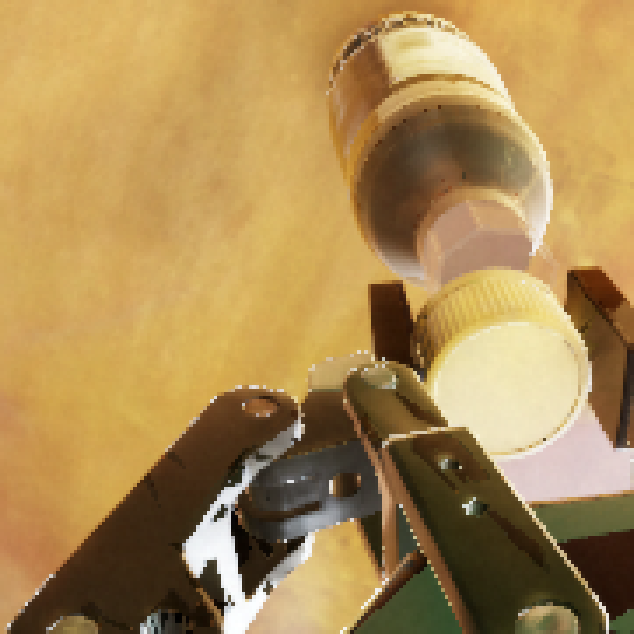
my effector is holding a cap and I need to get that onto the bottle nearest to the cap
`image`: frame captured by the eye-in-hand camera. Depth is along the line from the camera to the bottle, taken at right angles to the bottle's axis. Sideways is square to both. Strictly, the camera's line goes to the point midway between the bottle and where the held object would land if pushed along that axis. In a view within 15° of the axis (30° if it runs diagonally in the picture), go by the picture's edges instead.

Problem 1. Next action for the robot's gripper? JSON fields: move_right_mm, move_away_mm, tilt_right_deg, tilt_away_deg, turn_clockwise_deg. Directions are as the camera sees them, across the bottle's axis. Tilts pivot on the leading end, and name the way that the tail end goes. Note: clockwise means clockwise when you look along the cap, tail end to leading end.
{"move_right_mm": 5.7, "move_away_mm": -7.6, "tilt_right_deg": -1, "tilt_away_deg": 1, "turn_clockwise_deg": 0}
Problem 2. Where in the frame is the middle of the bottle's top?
[495, 284]
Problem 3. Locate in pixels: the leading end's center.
[489, 343]
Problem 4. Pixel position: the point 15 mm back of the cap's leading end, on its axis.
[504, 381]
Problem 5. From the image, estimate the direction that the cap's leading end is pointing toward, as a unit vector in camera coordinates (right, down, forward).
[-0.03, -0.39, 0.92]
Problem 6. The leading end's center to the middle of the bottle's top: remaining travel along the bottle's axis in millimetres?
8.2 mm
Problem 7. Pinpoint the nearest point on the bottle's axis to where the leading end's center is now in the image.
[503, 302]
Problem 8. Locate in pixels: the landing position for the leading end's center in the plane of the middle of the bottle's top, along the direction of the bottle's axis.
[482, 324]
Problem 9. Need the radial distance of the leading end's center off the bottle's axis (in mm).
9.5
